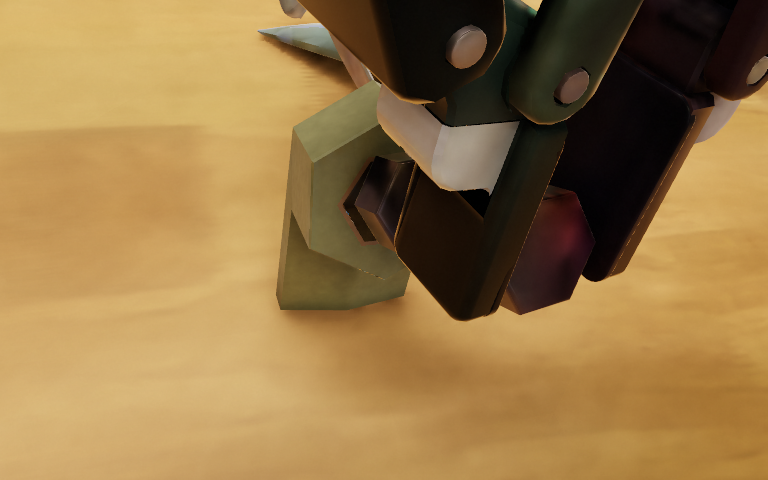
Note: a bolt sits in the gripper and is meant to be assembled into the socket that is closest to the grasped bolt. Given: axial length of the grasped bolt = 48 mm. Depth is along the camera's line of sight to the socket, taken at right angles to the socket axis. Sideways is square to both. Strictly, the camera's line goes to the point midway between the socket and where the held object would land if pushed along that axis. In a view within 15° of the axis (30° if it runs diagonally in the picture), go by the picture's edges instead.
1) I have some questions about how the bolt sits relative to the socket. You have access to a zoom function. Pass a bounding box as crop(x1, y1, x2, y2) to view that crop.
crop(270, 0, 700, 430)
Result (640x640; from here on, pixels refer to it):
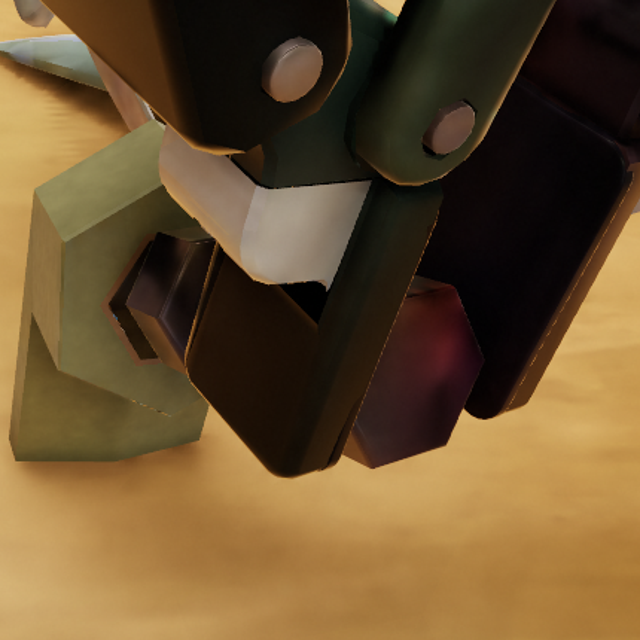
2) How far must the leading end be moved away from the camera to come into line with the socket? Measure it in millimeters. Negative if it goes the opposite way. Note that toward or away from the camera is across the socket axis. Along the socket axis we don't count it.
3
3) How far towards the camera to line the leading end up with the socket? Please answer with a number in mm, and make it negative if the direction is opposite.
-3
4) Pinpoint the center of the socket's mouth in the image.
(181, 299)
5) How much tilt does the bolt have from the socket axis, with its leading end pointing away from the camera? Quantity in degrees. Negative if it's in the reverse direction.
3
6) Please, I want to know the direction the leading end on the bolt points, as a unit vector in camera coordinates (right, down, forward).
[-0.52, -0.26, 0.81]
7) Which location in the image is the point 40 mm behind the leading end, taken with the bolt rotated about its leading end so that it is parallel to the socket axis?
(296, 441)
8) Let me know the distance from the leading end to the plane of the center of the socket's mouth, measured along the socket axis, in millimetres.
4 mm
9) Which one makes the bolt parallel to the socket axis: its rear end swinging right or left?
left
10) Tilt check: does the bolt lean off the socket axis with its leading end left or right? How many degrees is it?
left, 18 degrees
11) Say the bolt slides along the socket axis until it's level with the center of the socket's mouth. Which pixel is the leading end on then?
(179, 278)
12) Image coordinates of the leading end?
(187, 290)
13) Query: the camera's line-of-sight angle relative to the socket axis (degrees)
34 degrees
